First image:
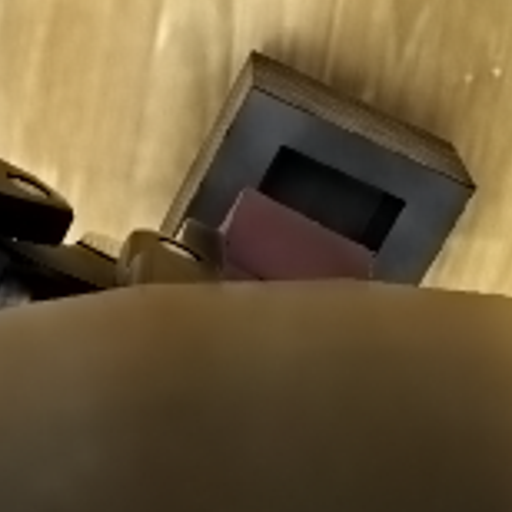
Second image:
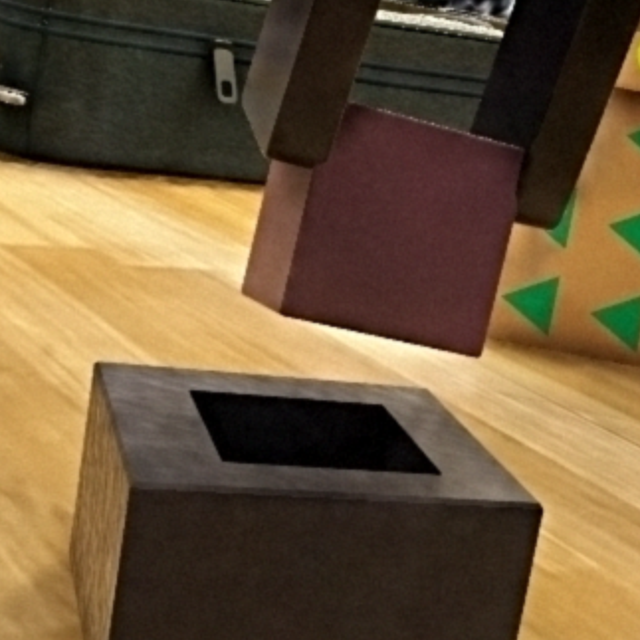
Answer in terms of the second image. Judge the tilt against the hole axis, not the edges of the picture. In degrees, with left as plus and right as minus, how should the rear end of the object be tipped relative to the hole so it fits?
+4°

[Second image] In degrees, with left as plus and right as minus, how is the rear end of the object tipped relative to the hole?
-4°

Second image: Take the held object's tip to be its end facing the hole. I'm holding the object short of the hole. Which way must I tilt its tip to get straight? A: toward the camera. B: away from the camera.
B

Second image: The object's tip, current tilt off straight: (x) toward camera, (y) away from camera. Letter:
x

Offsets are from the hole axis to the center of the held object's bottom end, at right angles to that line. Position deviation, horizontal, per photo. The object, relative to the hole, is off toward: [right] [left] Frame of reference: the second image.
Right

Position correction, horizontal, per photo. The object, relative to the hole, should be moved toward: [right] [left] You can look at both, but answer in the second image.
Left

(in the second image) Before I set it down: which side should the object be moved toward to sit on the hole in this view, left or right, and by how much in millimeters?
Left, 3.4 millimeters

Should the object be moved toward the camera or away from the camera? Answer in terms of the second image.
toward the camera
